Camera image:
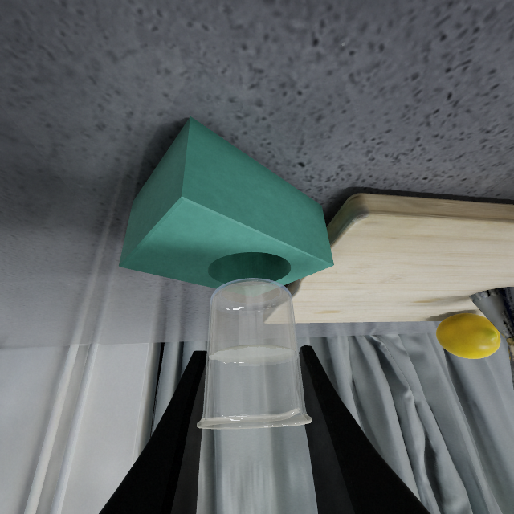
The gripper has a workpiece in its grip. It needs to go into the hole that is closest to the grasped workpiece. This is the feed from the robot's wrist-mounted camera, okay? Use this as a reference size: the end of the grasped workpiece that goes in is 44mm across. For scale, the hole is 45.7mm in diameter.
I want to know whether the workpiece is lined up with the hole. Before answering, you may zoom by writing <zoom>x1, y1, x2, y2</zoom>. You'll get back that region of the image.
<zoom>100, 180, 390, 470</zoom>
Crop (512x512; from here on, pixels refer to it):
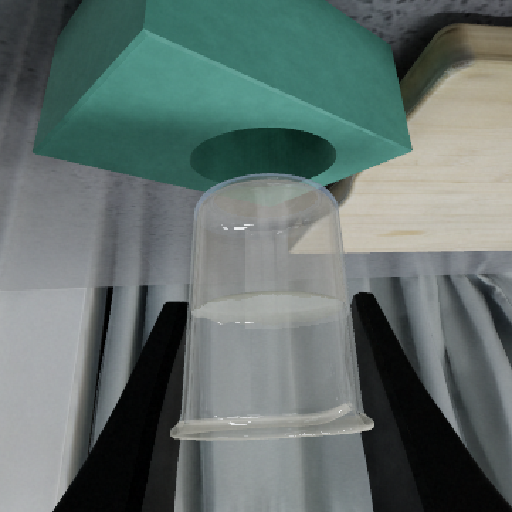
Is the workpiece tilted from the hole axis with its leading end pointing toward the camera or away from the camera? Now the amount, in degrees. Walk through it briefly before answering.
If it were straight, the workpiece would be seen about 71° from end-on
It's seen about 67° from end-on
Its tail end leans 71 - 67 = 4° toward the camera, so its leading end points away from the camera
Answer: 4° away
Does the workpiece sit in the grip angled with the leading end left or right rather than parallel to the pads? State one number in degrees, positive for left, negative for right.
-1
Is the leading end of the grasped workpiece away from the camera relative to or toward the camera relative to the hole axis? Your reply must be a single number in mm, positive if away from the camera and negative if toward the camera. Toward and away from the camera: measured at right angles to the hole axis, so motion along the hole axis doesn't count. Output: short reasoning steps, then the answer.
Leading end at (266, 198), hole at (263, 161)
Gap along the axis ≈ 10.6 mm
Pushed straight in, it lands at (264, 167)
Its miss has a component of 6.0 px away from the camera
Scale that way ≈ 1.23 px/mm
Offset = 6.0 / 1.23 = 4.9 mm
Answer: 4.9
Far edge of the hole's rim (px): (264, 186)
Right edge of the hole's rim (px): (336, 158)
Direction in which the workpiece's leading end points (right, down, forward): [-0.04, -0.85, 0.52]
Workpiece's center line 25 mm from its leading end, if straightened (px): (269, 282)
